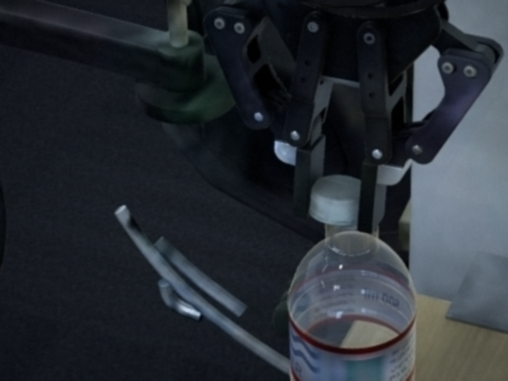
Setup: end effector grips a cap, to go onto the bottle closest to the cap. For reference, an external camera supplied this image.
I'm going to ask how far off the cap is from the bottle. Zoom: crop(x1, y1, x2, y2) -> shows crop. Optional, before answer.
crop(270, 140, 400, 270)
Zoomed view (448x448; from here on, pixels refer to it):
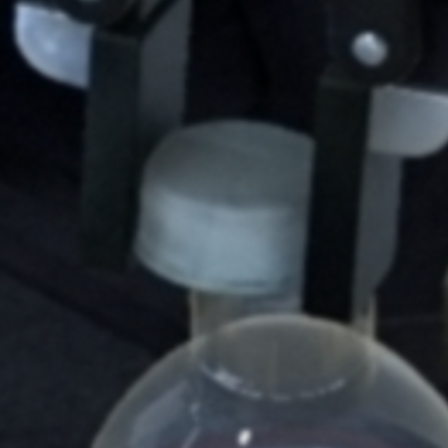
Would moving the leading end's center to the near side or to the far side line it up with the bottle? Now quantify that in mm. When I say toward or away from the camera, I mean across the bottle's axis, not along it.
Far side, 1.8 mm
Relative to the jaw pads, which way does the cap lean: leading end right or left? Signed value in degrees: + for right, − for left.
1
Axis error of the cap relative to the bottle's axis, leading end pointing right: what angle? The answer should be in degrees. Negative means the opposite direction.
-3
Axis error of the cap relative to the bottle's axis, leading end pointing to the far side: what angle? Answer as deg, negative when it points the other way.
-9
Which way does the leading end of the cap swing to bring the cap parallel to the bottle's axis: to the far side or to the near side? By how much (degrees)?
Far side, 9°
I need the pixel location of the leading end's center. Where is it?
(237, 242)
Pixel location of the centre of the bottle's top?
(281, 291)
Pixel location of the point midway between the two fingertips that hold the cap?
(234, 266)
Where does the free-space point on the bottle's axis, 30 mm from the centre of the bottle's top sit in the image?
(280, 118)
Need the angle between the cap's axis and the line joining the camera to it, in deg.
61°
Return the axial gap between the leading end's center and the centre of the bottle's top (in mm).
10.0 mm
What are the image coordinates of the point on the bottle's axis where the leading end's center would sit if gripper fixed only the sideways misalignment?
(281, 234)
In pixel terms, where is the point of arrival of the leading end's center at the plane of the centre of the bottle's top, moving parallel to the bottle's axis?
(237, 299)
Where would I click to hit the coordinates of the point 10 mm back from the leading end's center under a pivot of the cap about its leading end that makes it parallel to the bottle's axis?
(236, 185)
